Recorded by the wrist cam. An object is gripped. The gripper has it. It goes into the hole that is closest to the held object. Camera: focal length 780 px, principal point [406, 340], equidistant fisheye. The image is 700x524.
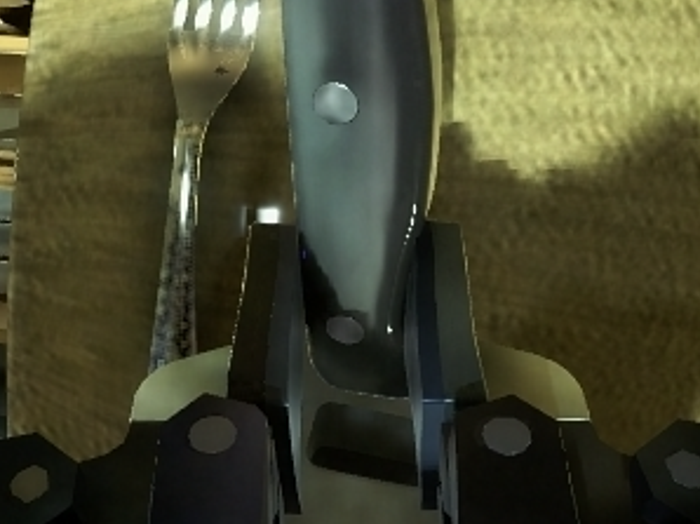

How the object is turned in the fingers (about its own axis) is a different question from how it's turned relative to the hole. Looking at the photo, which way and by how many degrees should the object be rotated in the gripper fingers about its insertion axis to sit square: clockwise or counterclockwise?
counterclockwise, 14°
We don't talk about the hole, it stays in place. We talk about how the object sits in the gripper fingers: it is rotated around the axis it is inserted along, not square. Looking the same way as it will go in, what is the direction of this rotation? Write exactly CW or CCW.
CW
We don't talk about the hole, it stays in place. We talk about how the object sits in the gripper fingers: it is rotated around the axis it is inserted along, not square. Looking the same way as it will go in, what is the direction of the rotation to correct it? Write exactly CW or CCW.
CCW
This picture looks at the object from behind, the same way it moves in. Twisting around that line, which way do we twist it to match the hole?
Counterclockwise.
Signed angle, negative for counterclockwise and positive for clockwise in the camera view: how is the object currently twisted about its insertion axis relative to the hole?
2°
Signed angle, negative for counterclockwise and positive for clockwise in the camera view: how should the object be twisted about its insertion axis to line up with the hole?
-2°
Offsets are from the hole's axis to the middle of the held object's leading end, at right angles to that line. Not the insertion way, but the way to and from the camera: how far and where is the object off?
2 mm too far from the camera
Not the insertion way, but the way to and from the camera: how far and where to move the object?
2 mm closer to the camera
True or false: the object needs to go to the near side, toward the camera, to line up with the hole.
True
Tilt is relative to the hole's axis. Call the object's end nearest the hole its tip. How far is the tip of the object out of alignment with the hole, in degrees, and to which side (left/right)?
8 degrees, right
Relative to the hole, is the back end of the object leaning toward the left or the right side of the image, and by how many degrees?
Toward the left side, 8 degrees
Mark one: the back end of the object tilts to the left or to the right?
left
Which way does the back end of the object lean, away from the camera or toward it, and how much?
Away from the camera, 4 degrees.
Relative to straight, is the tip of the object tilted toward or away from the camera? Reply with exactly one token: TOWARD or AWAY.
TOWARD
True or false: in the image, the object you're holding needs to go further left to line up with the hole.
False
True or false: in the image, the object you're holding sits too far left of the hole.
True
